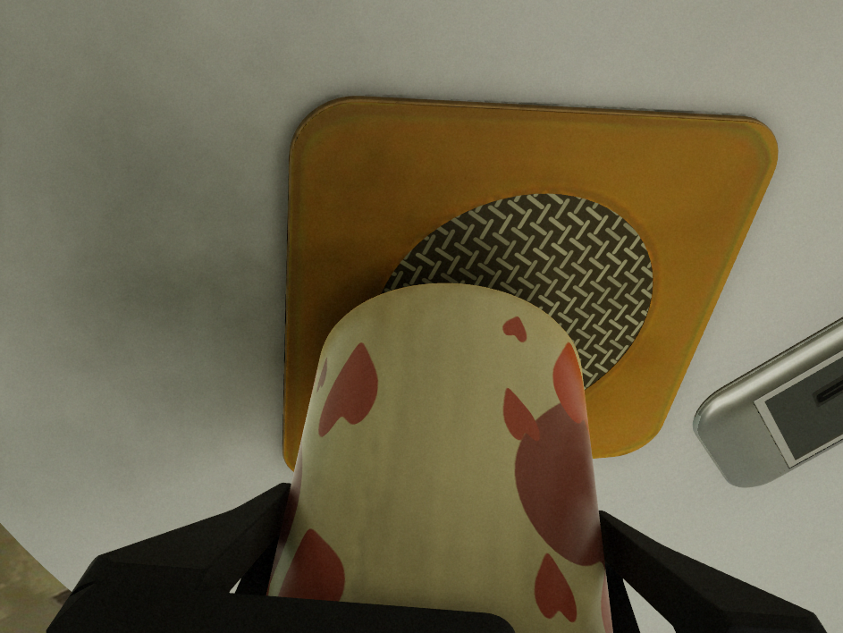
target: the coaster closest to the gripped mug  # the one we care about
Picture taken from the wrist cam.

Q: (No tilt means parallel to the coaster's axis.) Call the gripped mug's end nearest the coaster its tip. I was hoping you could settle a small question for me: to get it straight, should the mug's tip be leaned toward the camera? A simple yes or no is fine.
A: No

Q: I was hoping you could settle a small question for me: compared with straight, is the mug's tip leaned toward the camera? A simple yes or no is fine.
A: Yes

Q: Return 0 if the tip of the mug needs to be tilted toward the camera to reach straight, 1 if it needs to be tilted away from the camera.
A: 1

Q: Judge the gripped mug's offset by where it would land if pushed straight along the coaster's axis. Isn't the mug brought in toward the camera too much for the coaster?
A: Yes

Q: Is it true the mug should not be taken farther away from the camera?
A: No

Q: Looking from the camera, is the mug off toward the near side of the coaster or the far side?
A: Near side

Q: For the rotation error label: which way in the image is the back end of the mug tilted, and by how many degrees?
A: Left, 16.5°

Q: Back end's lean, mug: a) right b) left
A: b

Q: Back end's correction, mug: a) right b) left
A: a

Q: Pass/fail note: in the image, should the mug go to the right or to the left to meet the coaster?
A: To the right

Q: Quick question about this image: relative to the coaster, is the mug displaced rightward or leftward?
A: It's displaced leftward.

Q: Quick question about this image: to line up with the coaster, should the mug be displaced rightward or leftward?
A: It should be displaced rightward.
